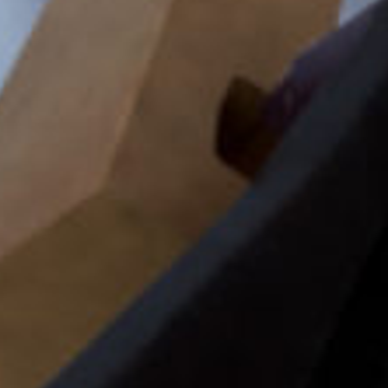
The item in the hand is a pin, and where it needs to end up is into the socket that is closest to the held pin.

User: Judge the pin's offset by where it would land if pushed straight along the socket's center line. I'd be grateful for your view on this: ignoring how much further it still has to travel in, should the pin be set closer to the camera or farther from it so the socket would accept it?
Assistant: farther

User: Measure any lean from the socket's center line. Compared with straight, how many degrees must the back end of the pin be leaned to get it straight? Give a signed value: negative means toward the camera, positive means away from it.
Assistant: -10.2°

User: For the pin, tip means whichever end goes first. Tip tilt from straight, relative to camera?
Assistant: 10.2° toward the camera.
